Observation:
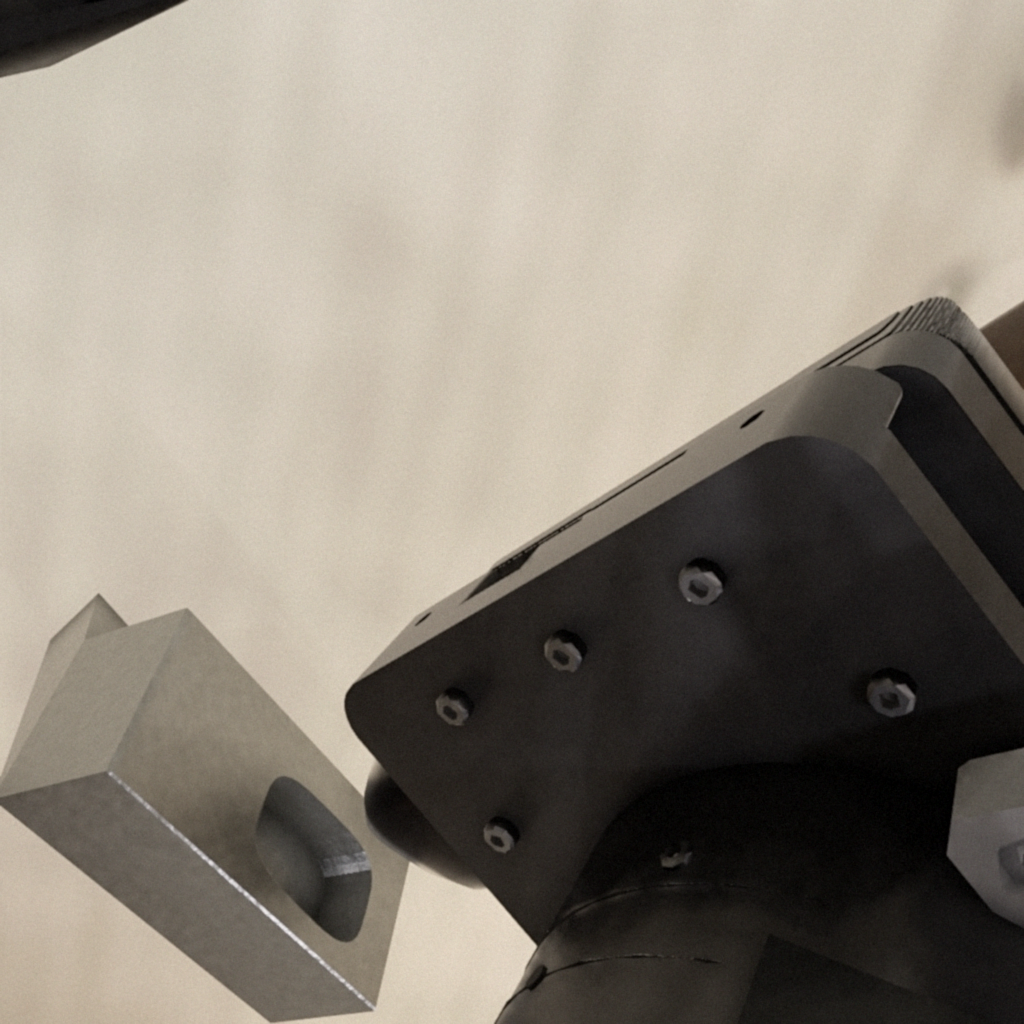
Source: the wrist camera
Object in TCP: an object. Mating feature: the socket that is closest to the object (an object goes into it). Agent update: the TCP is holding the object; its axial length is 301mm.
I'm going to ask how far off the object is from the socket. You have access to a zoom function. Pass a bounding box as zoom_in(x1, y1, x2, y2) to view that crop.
zoom_in(190, 660, 510, 980)
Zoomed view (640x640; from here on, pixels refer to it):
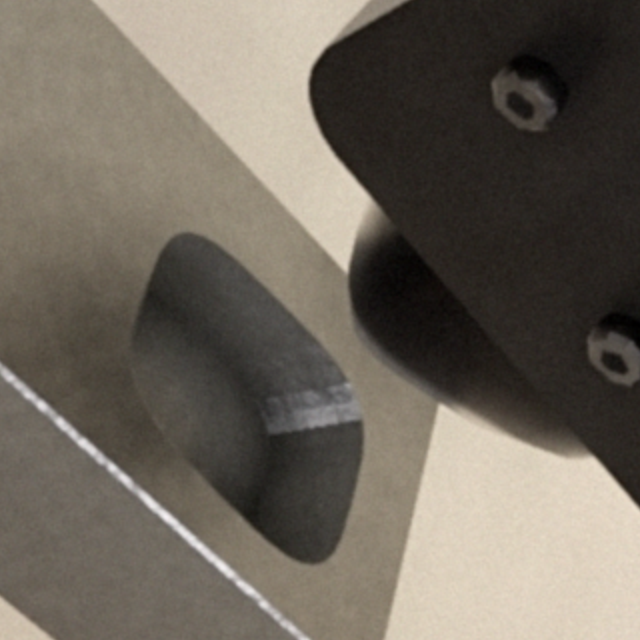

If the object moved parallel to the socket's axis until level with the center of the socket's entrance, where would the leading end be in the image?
[345, 362]

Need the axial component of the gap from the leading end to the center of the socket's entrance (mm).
13.7 mm

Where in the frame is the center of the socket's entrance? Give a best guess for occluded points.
[254, 397]

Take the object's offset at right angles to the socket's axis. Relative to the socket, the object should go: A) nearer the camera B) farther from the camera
A

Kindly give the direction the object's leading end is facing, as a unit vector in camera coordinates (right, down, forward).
[-0.66, 0.50, 0.57]

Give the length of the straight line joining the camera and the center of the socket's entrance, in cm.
26.2 cm

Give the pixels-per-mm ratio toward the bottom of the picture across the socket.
9.3

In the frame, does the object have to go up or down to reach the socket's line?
It has to go down in the frame.

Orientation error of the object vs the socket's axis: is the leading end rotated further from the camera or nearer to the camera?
Further

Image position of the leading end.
[442, 343]
